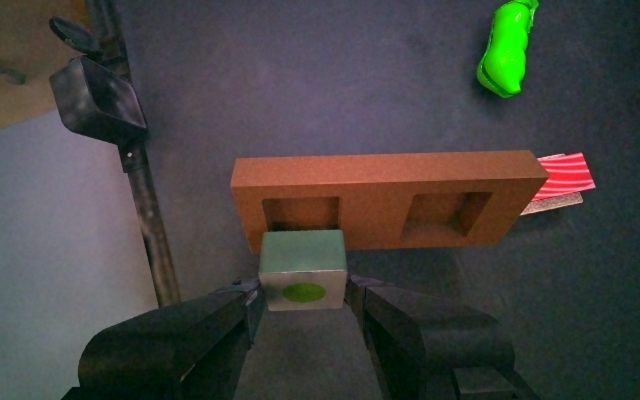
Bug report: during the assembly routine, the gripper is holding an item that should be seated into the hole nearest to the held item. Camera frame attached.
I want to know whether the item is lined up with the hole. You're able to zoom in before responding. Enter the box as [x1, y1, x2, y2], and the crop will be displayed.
[230, 170, 390, 330]
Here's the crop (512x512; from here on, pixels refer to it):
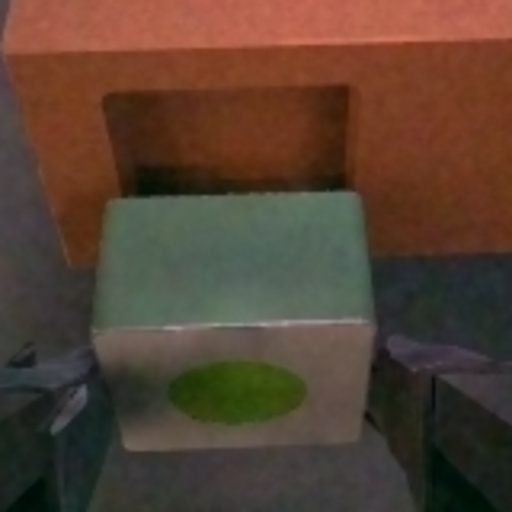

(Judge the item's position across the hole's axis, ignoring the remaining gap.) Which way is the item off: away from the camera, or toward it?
away

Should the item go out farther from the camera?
No

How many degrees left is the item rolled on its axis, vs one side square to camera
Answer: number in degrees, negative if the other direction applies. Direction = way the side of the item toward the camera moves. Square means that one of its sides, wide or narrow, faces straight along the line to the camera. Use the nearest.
2

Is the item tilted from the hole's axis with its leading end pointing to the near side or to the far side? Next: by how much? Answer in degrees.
Far side, 1°
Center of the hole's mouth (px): (236, 169)
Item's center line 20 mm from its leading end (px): (238, 383)
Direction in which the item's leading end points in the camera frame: [-0.04, -0.73, 0.68]
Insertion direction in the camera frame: [-0.04, -0.74, 0.68]
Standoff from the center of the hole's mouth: 13.0 mm
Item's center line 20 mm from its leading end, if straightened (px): (238, 384)
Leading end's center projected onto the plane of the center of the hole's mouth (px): (237, 197)
